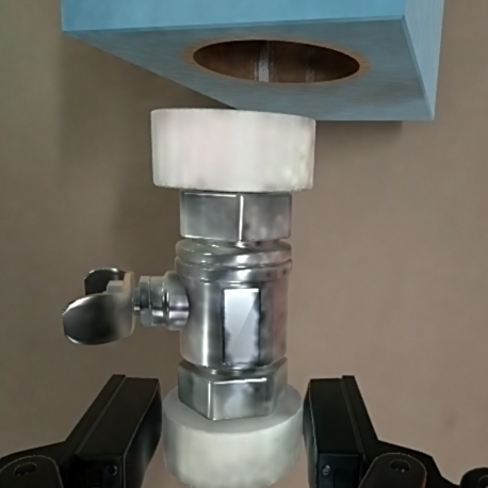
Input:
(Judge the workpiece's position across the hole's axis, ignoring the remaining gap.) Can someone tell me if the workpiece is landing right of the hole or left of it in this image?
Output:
It's landing left of it.

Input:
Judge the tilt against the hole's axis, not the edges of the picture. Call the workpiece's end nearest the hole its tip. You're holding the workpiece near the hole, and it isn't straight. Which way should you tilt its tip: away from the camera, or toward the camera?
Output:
away

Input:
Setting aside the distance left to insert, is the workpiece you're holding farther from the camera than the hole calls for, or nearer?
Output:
Nearer
